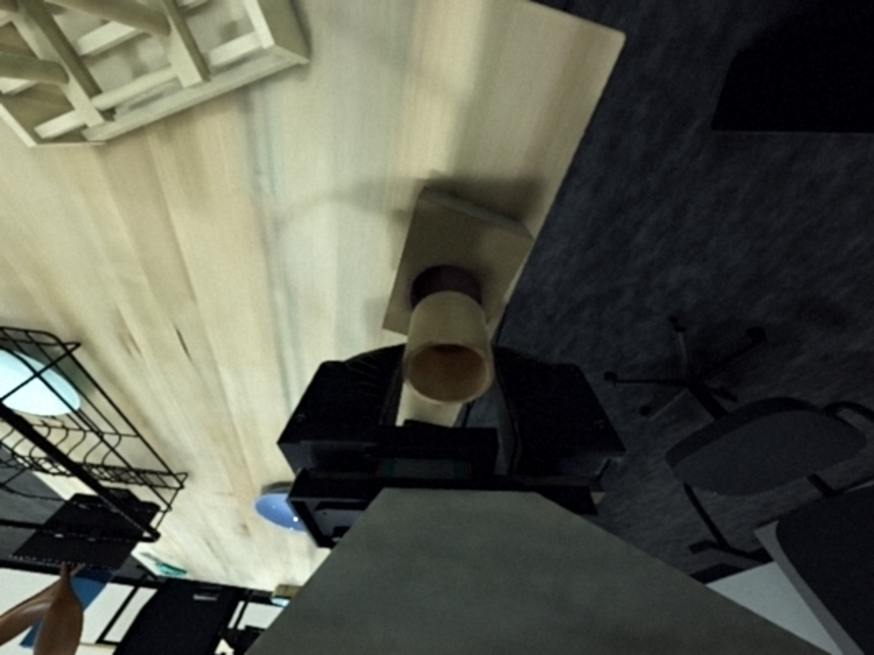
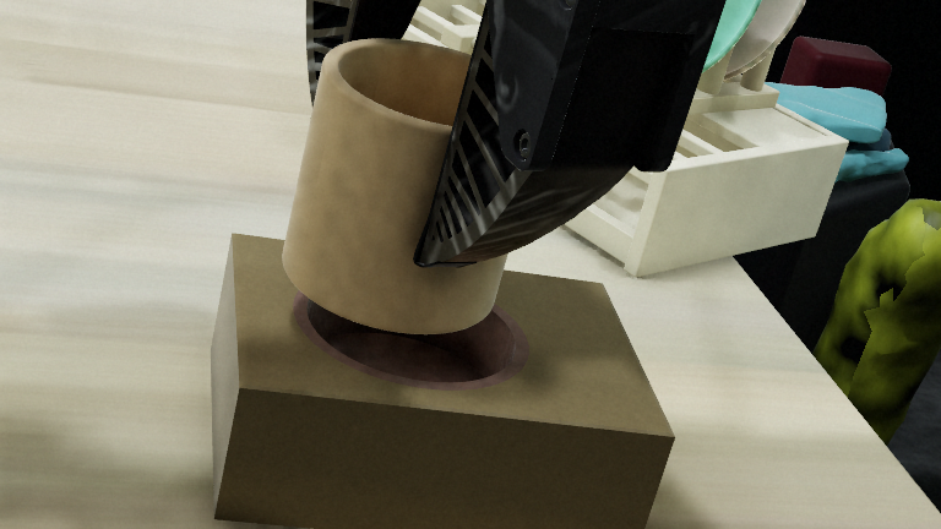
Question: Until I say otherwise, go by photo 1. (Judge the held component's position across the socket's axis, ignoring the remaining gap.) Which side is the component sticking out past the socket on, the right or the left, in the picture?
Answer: right
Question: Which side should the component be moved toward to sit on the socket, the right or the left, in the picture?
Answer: left
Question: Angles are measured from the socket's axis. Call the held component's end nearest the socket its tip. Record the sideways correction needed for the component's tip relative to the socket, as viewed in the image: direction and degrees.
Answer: Right, 1.6°
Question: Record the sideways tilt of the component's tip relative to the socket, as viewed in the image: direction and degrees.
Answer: Left, 1.6°
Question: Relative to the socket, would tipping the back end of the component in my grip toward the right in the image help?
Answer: No
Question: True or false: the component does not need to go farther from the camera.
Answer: True
